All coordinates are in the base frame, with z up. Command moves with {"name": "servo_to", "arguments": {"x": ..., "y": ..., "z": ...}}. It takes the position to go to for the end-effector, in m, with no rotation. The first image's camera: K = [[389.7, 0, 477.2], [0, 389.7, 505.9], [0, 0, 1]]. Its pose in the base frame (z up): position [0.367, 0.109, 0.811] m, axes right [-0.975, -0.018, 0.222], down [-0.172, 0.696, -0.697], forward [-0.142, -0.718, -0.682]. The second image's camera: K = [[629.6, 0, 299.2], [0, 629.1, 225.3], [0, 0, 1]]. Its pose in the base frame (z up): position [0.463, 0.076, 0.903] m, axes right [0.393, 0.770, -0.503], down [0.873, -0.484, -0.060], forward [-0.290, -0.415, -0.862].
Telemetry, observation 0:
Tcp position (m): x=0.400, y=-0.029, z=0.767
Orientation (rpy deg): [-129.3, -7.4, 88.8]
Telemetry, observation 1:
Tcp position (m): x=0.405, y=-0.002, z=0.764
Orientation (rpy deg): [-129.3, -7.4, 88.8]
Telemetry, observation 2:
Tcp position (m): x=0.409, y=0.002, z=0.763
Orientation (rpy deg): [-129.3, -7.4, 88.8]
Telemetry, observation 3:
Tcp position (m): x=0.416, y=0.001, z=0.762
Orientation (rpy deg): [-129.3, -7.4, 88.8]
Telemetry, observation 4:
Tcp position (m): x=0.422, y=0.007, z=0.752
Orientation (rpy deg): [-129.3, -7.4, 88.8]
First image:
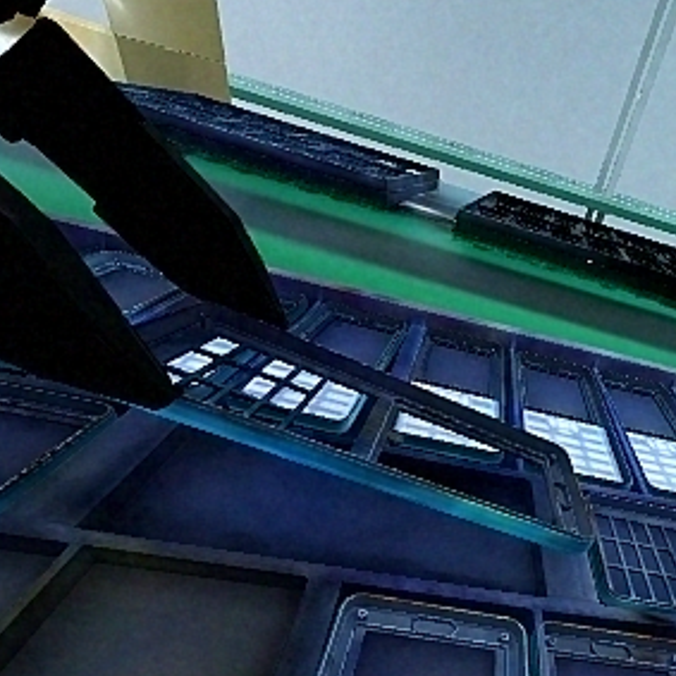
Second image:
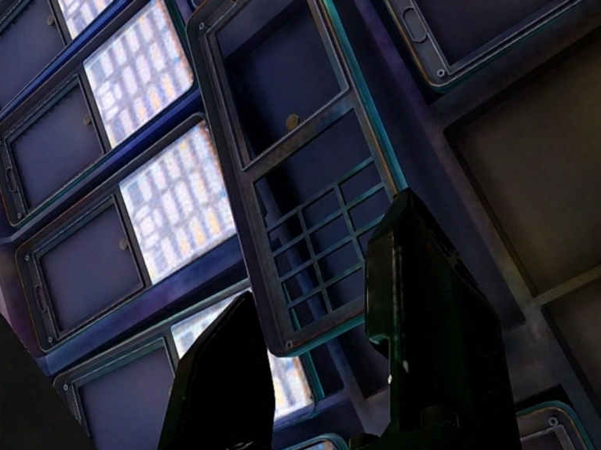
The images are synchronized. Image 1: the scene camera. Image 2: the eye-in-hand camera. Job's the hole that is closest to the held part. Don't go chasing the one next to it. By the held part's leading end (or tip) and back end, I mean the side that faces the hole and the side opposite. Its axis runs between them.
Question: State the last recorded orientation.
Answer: [-129.3, -7.4, 88.8]
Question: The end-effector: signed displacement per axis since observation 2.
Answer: x=0.013, y=0.005, z=-0.011
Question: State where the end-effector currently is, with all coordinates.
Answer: x=0.422, y=0.007, z=0.752
